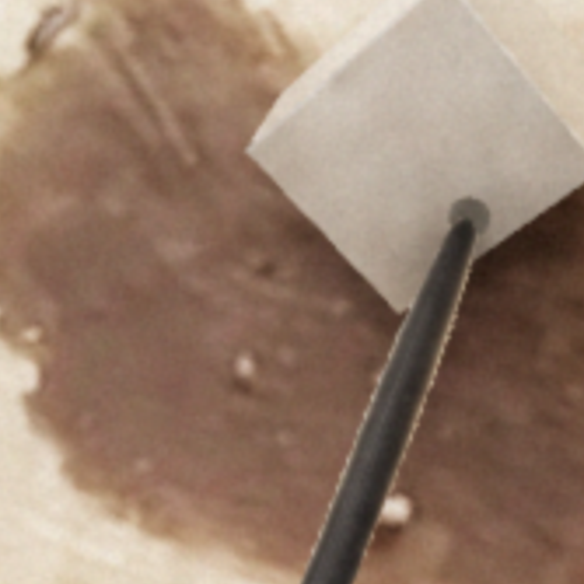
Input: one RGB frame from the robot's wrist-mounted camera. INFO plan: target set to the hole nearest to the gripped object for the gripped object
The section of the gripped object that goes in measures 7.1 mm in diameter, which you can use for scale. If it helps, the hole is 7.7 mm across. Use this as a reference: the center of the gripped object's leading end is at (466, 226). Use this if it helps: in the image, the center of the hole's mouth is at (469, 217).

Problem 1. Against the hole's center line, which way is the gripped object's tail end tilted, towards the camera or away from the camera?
away
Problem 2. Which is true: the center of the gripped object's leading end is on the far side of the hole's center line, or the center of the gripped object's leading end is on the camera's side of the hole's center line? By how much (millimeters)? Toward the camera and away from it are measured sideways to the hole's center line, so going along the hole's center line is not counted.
far side, 2 mm
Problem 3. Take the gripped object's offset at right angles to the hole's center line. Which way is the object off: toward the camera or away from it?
Away from the camera, 2 mm.
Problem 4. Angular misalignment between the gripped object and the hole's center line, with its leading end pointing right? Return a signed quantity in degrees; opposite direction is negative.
0
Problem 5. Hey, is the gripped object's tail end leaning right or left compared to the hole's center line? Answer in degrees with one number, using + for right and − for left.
0
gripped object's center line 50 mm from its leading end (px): (397, 402)
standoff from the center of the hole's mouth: 0 mm
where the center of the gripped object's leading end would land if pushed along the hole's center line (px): (466, 225)
